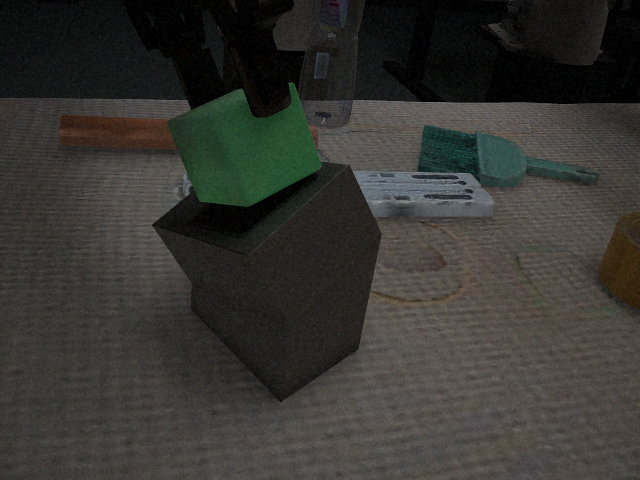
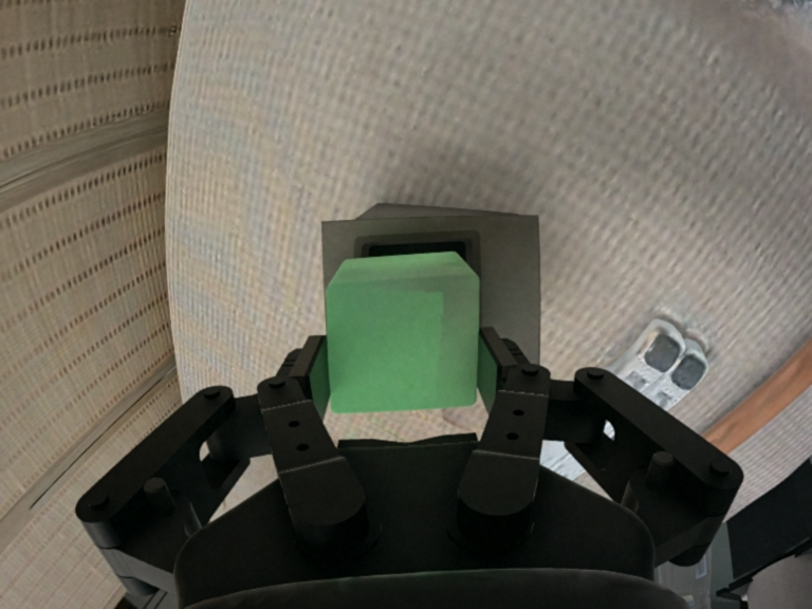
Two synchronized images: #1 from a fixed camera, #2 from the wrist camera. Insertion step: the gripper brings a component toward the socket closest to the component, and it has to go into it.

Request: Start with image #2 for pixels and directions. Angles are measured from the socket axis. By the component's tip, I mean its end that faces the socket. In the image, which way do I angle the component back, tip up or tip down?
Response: Tip down

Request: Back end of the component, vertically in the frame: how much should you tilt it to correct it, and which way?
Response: 11°, up

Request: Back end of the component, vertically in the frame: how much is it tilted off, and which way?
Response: 11°, down

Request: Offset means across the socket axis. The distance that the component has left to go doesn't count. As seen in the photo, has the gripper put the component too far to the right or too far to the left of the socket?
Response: It has put it too far to the left.

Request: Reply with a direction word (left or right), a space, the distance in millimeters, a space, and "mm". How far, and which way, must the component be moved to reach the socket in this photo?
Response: right 7.3 mm

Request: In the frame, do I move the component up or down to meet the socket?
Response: up

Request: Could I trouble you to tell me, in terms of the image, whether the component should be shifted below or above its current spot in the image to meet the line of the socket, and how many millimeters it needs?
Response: Above, 6.4 mm

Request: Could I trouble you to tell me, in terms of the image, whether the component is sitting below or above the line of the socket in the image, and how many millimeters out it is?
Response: Below, 6.4 mm

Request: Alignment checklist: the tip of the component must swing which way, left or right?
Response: right
